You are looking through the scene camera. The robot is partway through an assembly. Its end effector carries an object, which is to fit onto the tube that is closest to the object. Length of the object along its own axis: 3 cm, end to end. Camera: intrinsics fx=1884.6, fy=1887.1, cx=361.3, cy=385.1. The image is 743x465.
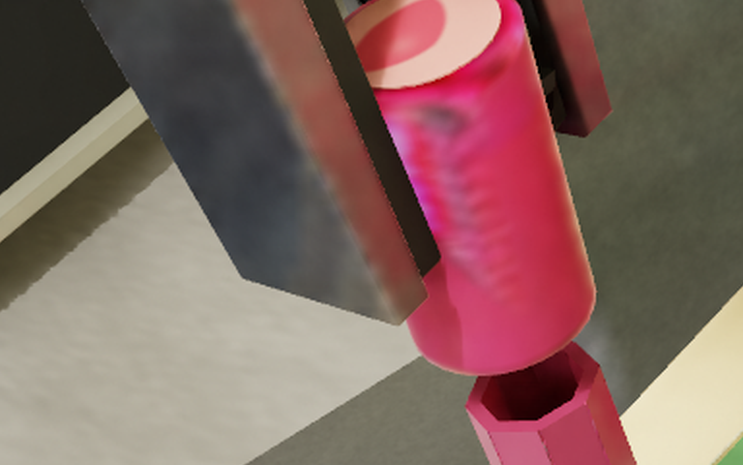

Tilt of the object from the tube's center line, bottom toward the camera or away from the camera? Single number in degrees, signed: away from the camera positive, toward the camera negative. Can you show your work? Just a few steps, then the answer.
If it were straight, the object would be seen about 54° from end-on
It's seen about 49° from end-on
Its tail end leans 54 - 49 = 5° toward the camera, so its bottom points away from the camera
Answer: 5

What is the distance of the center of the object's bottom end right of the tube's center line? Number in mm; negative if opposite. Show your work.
Bottom at [503, 311], tube at [531, 386]
Gap along the axis ≈ 8.9 mm
Pushed straight on, it lands at [532, 384]
Its miss has a component of 2.1 px right
Scale that way ≈ 10.89 px/mm
Offset = 2.1 / 10.89 = 0.2 mm
Answer: 0.2

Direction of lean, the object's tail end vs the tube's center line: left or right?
Right
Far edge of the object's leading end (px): [480, 255]
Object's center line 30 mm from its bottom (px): [416, 35]
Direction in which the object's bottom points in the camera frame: [0.28, 0.70, 0.66]
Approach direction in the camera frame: [0.35, 0.73, 0.59]
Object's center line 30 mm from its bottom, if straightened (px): [387, 29]
